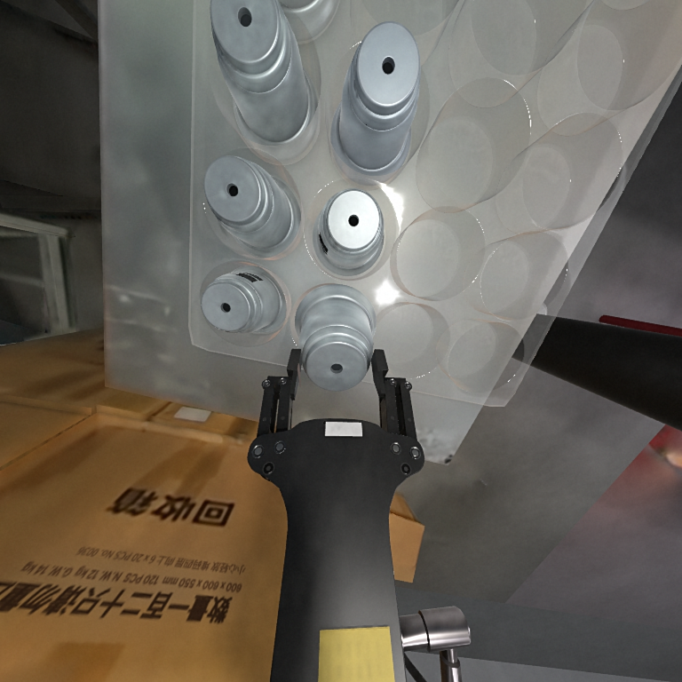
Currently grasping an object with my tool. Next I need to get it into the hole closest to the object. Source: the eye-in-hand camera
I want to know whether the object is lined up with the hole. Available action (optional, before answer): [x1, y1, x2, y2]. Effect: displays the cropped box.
[250, 220, 410, 380]
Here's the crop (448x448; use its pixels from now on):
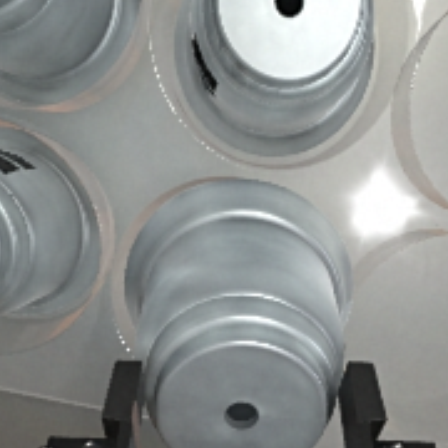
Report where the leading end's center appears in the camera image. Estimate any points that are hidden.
(239, 291)
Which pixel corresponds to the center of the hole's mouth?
(224, 294)
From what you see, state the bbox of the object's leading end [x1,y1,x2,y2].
[125, 178, 352, 384]
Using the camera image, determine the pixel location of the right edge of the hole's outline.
(339, 294)
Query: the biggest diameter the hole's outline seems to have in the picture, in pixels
230 px
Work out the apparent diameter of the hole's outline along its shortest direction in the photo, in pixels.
223 px
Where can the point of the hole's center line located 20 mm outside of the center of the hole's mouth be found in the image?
(223, 305)
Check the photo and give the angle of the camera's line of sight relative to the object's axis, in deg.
25°
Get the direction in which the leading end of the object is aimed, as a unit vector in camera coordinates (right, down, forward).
[-0.03, -0.50, 0.87]
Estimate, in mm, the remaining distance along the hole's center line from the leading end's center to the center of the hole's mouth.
Hard to tell when looking along the axis: probably 12 to 38 mm. A look from the side would settle it.
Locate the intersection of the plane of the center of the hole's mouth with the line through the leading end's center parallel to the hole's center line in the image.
(239, 282)
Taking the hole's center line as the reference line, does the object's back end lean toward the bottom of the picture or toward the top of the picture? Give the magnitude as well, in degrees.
down, 13°
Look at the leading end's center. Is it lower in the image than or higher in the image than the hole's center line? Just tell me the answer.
higher
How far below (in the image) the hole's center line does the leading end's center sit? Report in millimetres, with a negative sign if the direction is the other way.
-5.3
